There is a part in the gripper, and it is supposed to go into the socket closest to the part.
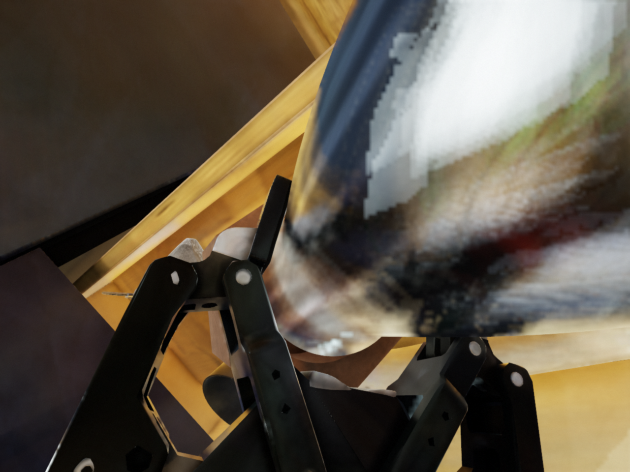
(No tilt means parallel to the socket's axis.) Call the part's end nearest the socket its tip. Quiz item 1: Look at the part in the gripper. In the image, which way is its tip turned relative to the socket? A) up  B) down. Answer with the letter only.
B

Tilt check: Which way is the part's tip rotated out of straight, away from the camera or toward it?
The tip is rotated 5° away from the camera.

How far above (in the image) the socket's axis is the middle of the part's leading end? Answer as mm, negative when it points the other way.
4.1

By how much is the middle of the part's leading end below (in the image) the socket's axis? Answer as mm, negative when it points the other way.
-4.1
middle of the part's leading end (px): x=332, y=275
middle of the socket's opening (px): x=324, y=284
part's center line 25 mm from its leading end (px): x=352, y=259
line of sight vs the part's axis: 25°
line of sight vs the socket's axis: 26°
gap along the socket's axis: 11.8 mm
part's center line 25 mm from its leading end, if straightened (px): x=359, y=270
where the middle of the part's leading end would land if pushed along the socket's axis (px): x=322, y=276
